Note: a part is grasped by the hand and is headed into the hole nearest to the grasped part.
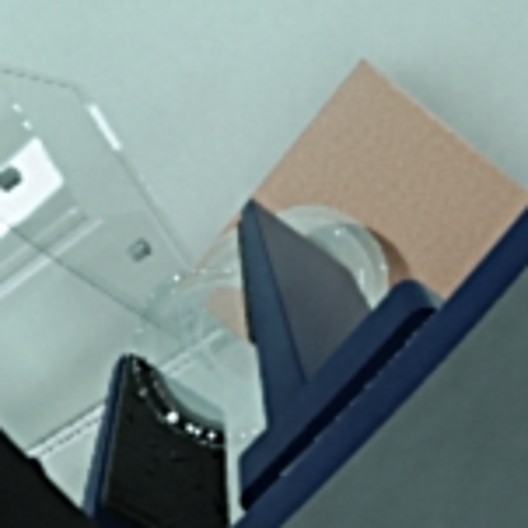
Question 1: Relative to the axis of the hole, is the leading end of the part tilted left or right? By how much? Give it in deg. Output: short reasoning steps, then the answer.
Leading end at [315, 279]
50 mm back along its center line: [270, 315]
If it were straight, that would be at [288, 309]
The difference has a component of 18.1 px left
At about 4.28 px/mm, that's 18.1 / 4.28 = 4.2 mm
Its back end leans asin(4.2 / 50) = 5° that way, so its leading end points right
Answer: 5° right

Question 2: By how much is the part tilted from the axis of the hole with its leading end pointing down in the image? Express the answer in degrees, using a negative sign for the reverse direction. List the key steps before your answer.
Leading end at [315, 279]
50 mm back along its center line: [270, 315]
If it were straight, that would be at [288, 309]
The difference has a component of 6.7 px down in the image
At about 4.23 px/mm, that's 6.7 / 4.23 = 1.6 mm
Its back end leans asin(1.6 / 50) = 2° that way, so its leading end points up in the image
Answer: -2

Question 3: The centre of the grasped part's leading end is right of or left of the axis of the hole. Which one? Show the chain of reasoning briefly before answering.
Leading end at [315, 279], hole at [343, 293]
Gap along the axis ≈ 20.4 mm
Pushed straight in, it lands at [322, 271]
Its miss has a component of 20.9 px left
Scale that way ≈ 3.14 px/mm
Offset = 20.9 / 3.14 = 6.7 mm
Answer: left

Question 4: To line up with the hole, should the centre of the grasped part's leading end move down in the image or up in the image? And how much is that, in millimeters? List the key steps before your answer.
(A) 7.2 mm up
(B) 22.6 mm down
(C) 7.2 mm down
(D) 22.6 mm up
Leading end at [315, 279], hole at [343, 293]
Gap along the axis ≈ 20.4 mm
Pushed straight in, it lands at [322, 271]
Its miss has a component of 22.5 px up in the image
Scale that way ≈ 3.11 px/mm
Offset = 22.5 / 3.11 = 7.2 mm
Answer: C

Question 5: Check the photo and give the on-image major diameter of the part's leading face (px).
148

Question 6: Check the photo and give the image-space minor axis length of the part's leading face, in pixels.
142

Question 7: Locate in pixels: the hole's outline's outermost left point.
[272, 292]

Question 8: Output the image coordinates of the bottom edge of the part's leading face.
[315, 352]

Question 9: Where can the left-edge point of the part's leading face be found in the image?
[243, 277]
